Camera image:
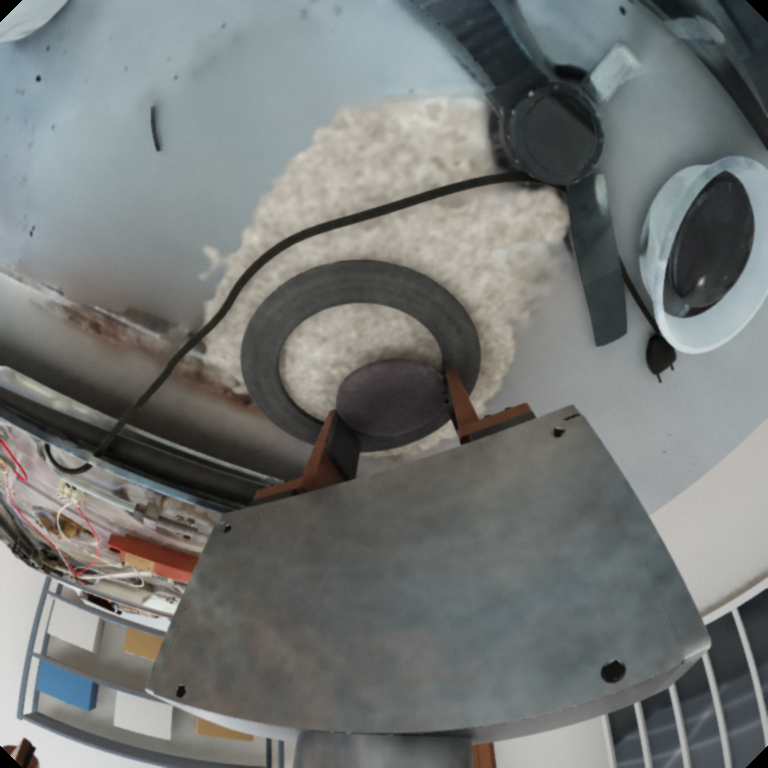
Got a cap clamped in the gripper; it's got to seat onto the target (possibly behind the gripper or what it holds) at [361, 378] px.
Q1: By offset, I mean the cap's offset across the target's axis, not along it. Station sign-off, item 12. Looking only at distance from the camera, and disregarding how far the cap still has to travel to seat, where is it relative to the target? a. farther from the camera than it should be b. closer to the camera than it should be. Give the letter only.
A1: a

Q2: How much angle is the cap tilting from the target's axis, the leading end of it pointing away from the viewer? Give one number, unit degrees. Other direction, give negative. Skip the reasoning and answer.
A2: -6
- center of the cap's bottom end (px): (391, 397)
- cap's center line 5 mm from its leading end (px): (392, 404)
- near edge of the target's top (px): (350, 265)
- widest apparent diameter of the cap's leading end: 110 px
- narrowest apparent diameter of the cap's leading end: 72 px
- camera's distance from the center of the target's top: 18.6 cm
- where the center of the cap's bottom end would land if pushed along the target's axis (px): (390, 392)
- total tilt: 6°
